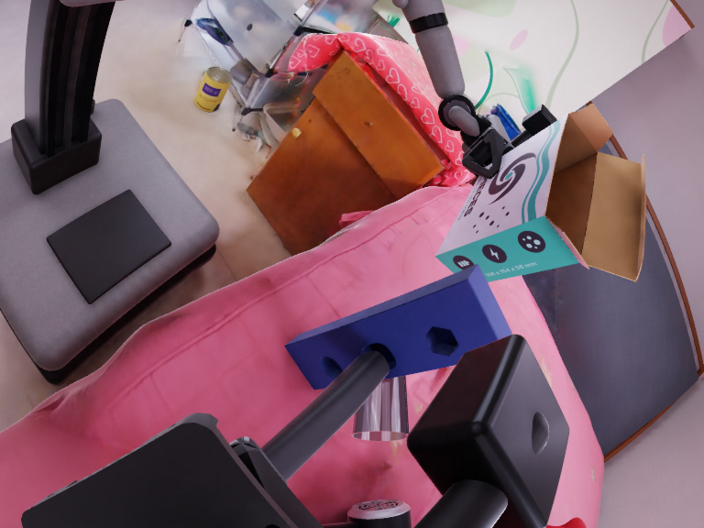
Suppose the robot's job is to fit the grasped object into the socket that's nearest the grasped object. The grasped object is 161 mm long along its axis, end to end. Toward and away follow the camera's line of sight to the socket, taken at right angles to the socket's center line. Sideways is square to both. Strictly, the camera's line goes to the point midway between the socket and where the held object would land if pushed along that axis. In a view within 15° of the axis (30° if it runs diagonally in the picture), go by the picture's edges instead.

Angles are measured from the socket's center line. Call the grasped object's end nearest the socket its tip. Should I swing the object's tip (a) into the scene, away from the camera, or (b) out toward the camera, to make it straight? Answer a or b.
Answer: b
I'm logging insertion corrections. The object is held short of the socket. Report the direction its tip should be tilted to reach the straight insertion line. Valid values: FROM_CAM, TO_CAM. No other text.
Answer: TO_CAM
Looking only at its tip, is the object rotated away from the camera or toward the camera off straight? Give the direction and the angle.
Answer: Away from the camera, 8°
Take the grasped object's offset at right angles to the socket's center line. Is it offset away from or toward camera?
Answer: Away
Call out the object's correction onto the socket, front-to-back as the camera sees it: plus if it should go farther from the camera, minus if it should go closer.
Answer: -4.6 mm
